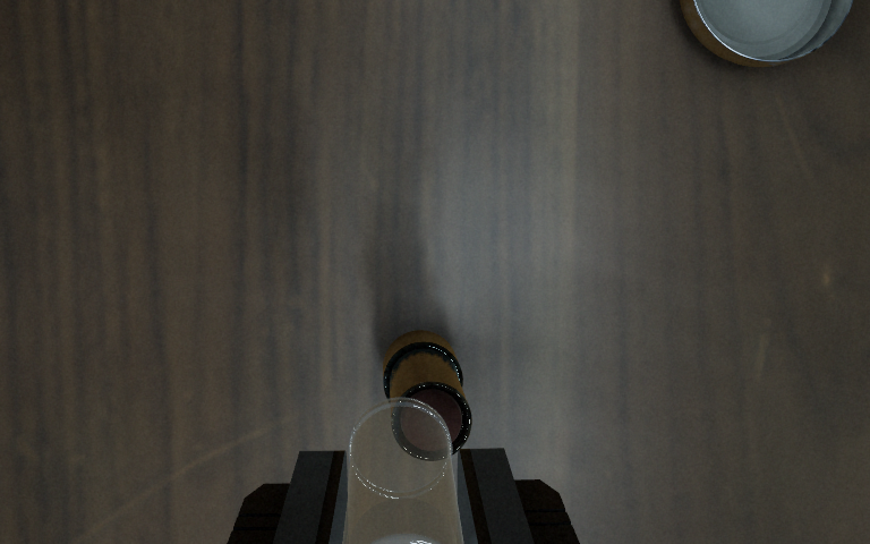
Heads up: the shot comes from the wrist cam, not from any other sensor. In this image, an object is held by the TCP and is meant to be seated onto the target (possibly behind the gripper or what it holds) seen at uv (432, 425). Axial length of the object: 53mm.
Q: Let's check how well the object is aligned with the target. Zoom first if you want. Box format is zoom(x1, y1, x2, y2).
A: zoom(320, 340, 510, 530)
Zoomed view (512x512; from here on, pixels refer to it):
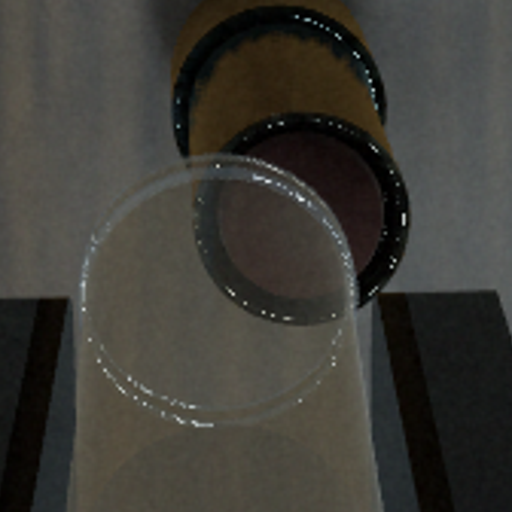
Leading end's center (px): (217, 282)
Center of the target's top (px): (304, 230)
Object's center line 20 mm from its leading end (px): (221, 408)
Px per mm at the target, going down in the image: 14.5
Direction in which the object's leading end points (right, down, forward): [-0.04, -0.21, 0.98]

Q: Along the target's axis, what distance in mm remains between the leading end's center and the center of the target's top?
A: Unclear from nearly end-on: probably 0 to 19 mm. A look from the side would help.
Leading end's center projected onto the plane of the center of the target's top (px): (216, 265)
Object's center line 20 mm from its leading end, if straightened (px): (223, 367)

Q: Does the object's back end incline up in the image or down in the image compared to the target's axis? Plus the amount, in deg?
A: Down, 7.3 deg

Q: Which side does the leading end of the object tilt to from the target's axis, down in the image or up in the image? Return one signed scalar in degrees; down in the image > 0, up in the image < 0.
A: -7.3

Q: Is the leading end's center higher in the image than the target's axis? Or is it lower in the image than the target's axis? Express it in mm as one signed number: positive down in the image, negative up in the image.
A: +2.4

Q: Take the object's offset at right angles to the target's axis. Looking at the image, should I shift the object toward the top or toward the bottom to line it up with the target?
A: Shift it toward the top of the image.

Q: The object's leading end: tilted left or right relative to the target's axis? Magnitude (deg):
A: Right, 0.4 deg

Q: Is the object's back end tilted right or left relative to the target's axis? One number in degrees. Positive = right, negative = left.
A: -0.4
